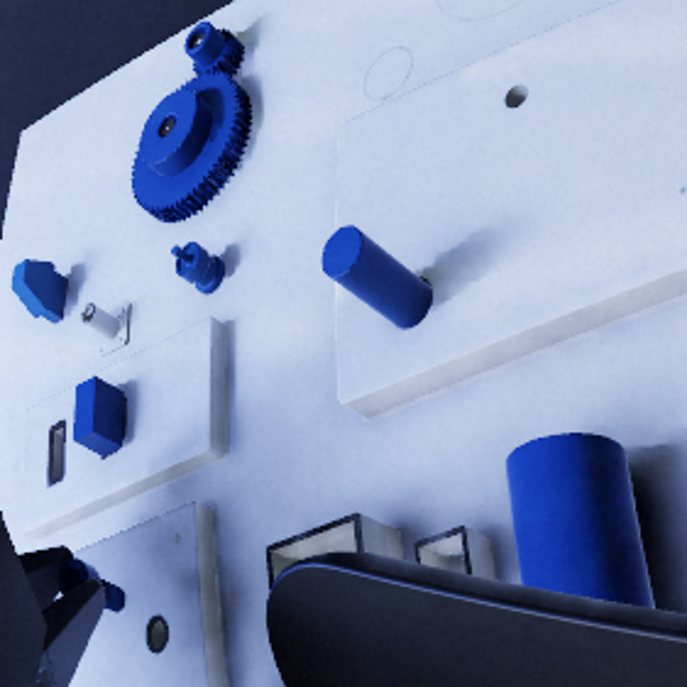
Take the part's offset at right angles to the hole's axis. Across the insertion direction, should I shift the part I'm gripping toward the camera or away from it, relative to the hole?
I should shift it toward the camera.
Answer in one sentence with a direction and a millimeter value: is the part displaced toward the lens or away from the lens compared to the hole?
It is displaced 6 mm away from the lens.
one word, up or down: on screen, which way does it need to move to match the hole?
down
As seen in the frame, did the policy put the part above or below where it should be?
Above
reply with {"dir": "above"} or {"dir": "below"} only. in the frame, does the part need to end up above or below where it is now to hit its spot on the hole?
{"dir": "below"}
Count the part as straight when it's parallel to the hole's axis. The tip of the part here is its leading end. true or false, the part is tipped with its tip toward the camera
false
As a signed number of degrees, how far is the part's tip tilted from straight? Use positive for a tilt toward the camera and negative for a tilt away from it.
-20°
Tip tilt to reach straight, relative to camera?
20° toward the camera.
